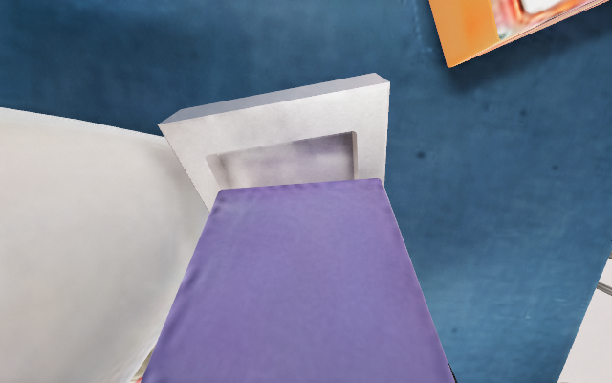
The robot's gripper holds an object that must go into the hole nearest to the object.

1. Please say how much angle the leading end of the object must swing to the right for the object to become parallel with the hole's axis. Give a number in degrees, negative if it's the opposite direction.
-1

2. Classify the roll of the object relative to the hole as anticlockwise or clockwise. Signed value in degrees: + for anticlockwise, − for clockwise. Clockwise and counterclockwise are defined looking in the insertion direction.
-5

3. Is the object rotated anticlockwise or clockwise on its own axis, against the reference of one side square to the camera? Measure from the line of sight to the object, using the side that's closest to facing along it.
Anticlockwise

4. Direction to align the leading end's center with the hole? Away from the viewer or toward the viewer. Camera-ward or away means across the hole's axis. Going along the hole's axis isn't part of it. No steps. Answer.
Toward

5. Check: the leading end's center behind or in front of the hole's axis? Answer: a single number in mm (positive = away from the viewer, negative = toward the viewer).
+9.9

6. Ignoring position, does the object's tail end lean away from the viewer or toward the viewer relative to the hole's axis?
Away

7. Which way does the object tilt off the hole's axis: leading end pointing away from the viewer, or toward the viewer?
Toward

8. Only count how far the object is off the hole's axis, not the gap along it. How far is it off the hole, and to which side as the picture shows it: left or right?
6.9 mm to the right

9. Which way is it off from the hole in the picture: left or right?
Right
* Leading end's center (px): (306, 231)
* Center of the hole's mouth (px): (294, 204)
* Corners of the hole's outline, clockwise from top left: (203, 155), (356, 130), (360, 240), (252, 253)
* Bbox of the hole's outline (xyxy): [203, 130, 360, 253]
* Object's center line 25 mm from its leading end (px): (306, 276)
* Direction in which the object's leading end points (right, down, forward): [0.00, -0.69, 0.72]
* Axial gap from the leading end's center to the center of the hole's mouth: 10.5 mm
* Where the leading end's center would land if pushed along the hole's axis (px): (305, 217)
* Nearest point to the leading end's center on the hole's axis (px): (293, 217)
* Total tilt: 7 degrees
